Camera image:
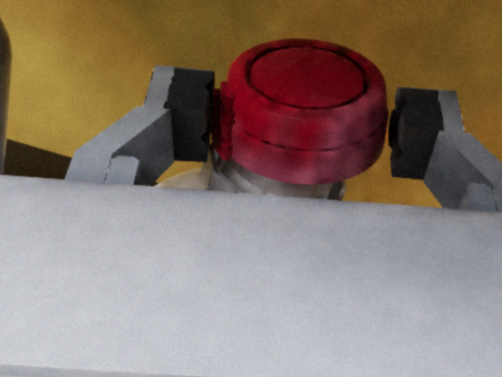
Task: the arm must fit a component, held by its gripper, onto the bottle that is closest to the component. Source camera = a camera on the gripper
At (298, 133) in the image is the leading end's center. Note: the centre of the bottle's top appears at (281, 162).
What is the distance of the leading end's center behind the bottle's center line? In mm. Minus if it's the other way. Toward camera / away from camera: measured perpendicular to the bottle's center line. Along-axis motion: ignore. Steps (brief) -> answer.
Leading end at (298, 133), bottle at (281, 162)
Gap along the axis ≈ 11.5 mm
Pushed straight on, it lands at (284, 167)
Its miss has a component of 3.1 px toward the viewer
Scale that way ≈ 1.96 px/mm
Offset = 3.1 / 1.96 = 1.6 mm
Final answer: -1.6
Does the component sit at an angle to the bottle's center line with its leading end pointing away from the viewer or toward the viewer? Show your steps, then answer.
Leading end at (298, 133)
10 mm back along its center line: (300, 102)
If it were straight, that would be at (310, 102)
The difference has a component of 2.0 px toward the viewer
At about 1.76 px/mm, that's 2.0 / 1.76 = 1.1 mm
Its top leans asin(1.1 / 10) = 6° that way, so its leading end points away from the viewer
Final answer: away
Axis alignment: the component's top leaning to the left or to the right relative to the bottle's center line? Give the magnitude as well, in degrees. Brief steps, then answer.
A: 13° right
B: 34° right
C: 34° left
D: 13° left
Leading end at (298, 133)
10 mm back along its center line: (300, 102)
If it were straight, that would be at (310, 102)
The difference has a component of 9.1 px to the left
At about 3.88 px/mm, that's 9.1 / 3.88 = 2.3 mm
Its top leans asin(2.3 / 10) = 13° that way, so its leading end points to the right
Final answer: D
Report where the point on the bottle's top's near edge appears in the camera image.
(268, 193)
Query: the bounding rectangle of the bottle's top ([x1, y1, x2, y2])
[226, 129, 333, 199]
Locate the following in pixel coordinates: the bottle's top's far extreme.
(291, 136)
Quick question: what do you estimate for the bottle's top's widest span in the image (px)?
113 px
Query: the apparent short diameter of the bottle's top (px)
60 px
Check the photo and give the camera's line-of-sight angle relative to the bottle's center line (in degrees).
58°
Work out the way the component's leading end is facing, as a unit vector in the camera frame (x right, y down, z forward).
[-0.08, 0.81, 0.58]
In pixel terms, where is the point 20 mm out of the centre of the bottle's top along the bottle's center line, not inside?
(304, 102)
